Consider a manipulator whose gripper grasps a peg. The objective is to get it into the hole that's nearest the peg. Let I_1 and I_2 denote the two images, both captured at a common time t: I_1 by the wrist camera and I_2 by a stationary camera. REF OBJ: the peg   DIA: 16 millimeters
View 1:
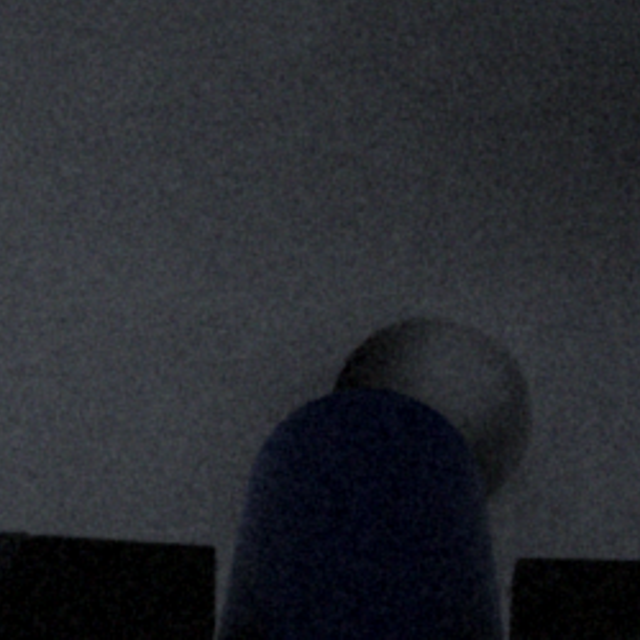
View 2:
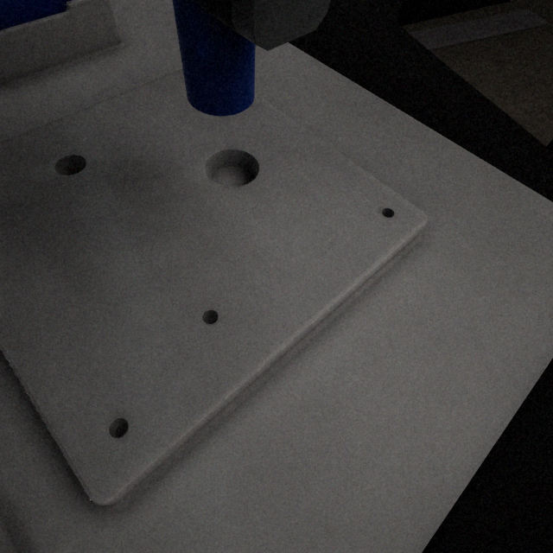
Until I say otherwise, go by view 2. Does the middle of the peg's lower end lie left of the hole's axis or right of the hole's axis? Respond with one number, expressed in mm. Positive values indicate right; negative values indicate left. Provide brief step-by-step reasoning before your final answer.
Leading end at (221, 96), hole at (231, 167)
Gap along the axis ≈ 29.3 mm
Pushed straight in, it lands at (227, 186)
Its miss has a component of 5.3 px left
Scale that way ≈ 3.22 px/mm
Offset = 5.3 / 3.22 = 1.6 mm
=> -1.6
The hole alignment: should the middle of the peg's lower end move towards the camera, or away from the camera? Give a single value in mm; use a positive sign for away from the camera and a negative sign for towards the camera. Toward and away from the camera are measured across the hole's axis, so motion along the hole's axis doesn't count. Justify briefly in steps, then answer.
View 2: leading end at (221, 96), hole at (231, 167)
View 1: leading end at (365, 503), hole at (431, 417)
Let g be the gap along the axis, d the offset away from view 2's camera, and s the offset to the right in view 2
s ≈ -1.7 mm
In view 2 it looks 16.3 mm out along the axis: 0.75 g + 0.67 d + 0.01 s = 16.3
In view 1 it looks -4.8 mm across the axis (right is positive): 0.72 d - 0.69 s = -4.8
Solving: g = 29.2 mm, d = -8.3 mm
=> 8.3
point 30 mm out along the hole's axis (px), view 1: (447, 605)
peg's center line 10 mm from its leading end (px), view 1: (363, 580)
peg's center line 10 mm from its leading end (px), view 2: (218, 53)
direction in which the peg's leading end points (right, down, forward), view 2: [-0.06, 0.52, 0.85]
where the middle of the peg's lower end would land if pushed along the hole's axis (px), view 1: (368, 341)
